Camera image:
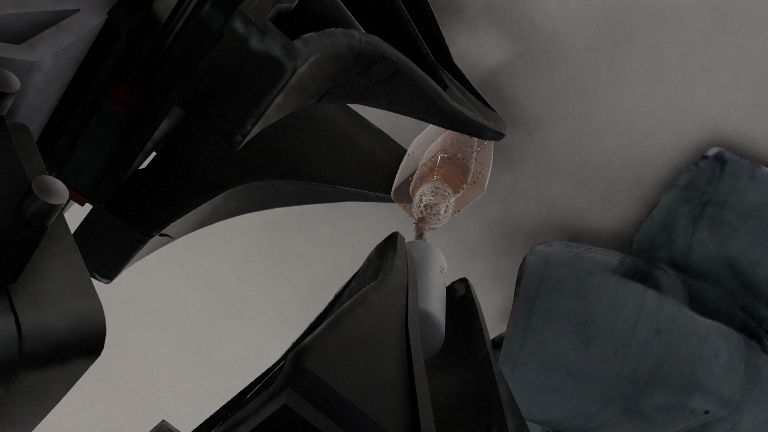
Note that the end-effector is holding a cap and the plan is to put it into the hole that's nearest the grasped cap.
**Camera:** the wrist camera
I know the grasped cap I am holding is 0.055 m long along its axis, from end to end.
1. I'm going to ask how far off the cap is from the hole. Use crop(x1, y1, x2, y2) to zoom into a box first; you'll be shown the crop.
crop(350, 190, 480, 320)
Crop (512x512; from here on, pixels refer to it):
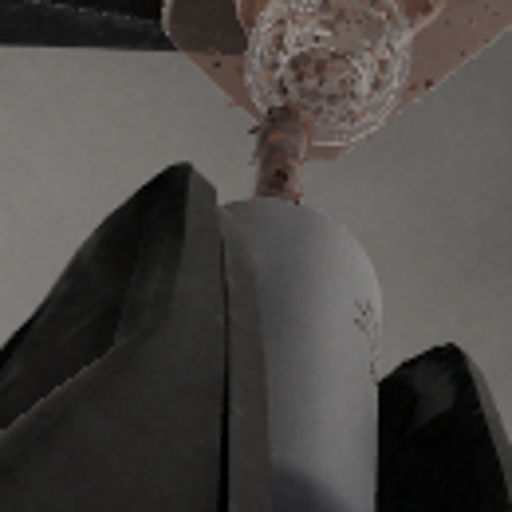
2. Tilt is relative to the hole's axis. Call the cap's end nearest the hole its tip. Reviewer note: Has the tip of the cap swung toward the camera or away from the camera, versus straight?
The tip has swung 8.6° away from the camera.
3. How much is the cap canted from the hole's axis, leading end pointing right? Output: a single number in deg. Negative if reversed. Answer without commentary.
-4.9
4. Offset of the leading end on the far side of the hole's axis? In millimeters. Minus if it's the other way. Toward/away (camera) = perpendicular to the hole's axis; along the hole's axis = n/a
1.7
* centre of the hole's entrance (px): [320, 87]
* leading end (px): [287, 121]
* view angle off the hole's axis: 33.9°
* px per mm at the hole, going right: 13.7
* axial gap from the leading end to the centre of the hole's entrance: 2.8 mm
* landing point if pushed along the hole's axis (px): [293, 100]
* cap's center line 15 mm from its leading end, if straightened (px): [251, 242]
